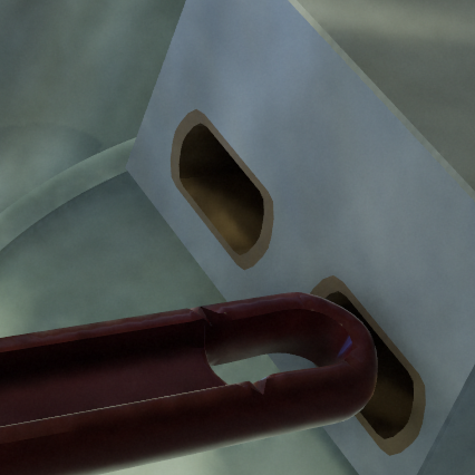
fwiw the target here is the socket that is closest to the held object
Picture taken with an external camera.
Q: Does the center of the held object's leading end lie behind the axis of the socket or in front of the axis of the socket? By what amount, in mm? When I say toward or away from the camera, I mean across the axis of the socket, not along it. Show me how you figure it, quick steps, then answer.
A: Leading end at [363, 347], socket at [361, 364]
Gap along the axis ≈ 2.6 mm
Pushed straight in, it lands at [378, 344]
Its miss has a component of 20.6 px toward the viewer
Scale that way ≈ 4.67 px/mm
Offset = 20.6 / 4.67 = 4.4 mm
Answer: in front, 4.4 mm
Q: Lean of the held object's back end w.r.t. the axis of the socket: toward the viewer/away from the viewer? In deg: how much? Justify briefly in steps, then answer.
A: If it were straight, the held object would be seen about 51° from end-on
It's seen about 52° from end-on
Its back end leans 52 - 51 = 1° away from the viewer, so its leading end points toward the viewer
Answer: away, 1 deg
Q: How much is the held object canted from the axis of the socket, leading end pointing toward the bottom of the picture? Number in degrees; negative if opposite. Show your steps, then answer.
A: Leading end at [363, 347]
50 mm back along its center line: [30, 407]
If it were straight, that would be at [35, 409]
The difference has a component of 3.3 px toward the top of the picture
At about 8.66 px/mm, that's 3.3 / 8.66 = 0.4 mm
Its back end leans asin(0.4 / 50) = 0° that way
Answer: 0
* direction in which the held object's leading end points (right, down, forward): [0.77, -0.07, 0.63]
